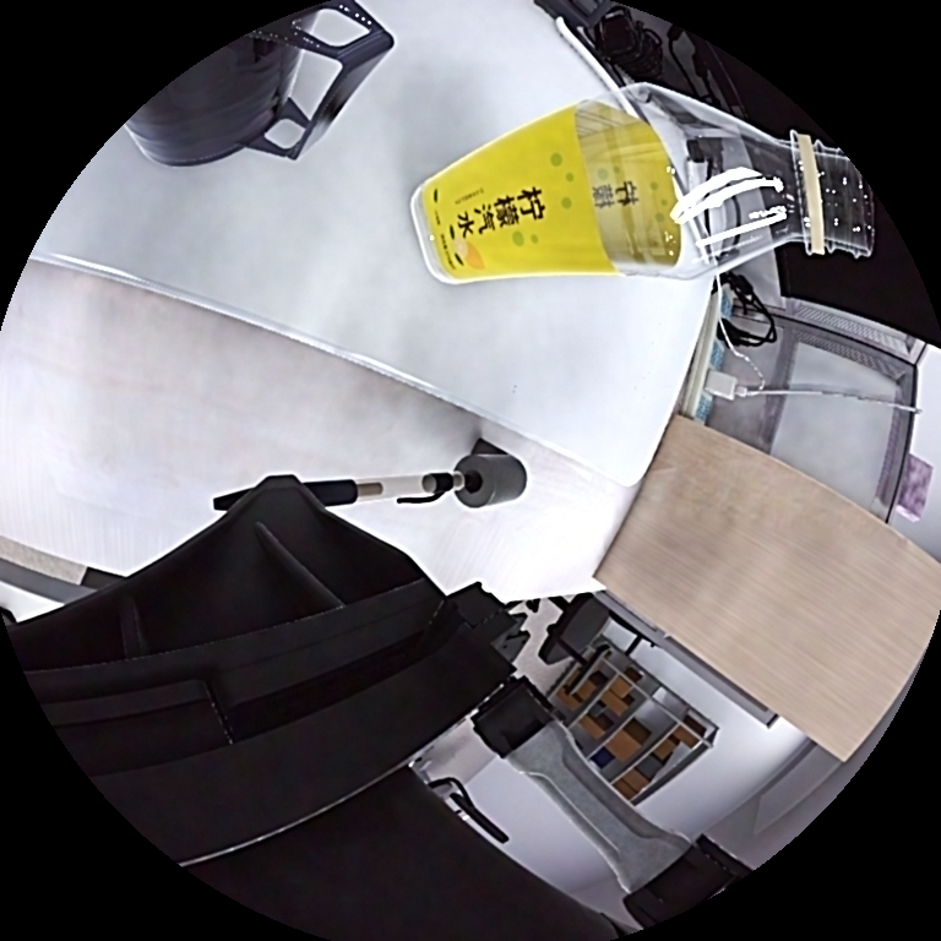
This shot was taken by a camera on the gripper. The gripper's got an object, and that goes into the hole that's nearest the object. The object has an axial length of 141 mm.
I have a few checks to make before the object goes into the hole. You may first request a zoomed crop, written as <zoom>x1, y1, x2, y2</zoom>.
<zoom>380, 440, 510, 570</zoom>
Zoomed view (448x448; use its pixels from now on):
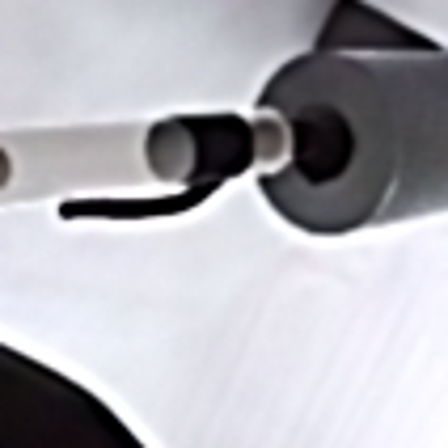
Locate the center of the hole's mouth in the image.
(319, 144)
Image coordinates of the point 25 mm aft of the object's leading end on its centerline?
(208, 146)
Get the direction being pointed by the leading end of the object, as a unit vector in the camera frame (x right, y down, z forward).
[0.60, -0.04, 0.80]
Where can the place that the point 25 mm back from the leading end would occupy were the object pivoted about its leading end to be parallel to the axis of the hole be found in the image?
(210, 145)
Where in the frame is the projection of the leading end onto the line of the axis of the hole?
(294, 147)
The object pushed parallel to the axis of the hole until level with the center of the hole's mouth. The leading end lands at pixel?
(330, 134)
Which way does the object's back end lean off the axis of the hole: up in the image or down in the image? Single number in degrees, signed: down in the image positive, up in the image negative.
0
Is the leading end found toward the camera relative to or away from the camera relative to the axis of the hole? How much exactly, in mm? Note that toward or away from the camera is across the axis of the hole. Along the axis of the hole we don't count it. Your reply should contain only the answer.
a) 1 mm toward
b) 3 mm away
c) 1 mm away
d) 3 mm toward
d
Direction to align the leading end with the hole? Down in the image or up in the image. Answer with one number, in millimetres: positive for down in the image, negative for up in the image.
2
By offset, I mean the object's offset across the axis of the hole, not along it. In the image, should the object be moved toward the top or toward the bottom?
Bottom
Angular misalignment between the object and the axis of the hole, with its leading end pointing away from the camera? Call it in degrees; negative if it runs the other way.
-1
